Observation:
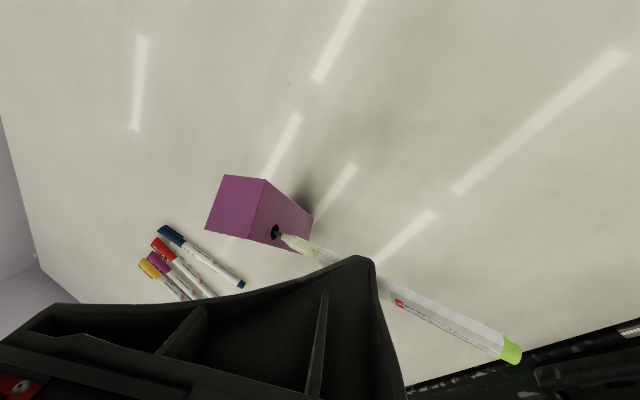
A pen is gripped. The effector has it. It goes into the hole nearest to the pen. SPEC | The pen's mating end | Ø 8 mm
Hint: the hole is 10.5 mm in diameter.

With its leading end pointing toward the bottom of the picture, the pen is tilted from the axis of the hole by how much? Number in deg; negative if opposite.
-13
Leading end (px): [274, 231]
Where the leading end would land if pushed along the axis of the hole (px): [273, 231]
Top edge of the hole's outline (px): [276, 224]
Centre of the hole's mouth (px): [274, 232]
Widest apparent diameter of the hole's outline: 16 px
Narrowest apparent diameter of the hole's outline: 8 px
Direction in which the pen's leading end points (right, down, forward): [-0.87, -0.36, 0.35]
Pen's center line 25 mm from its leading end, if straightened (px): [308, 239]
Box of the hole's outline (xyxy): [270, 224, 278, 239]
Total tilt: 13°
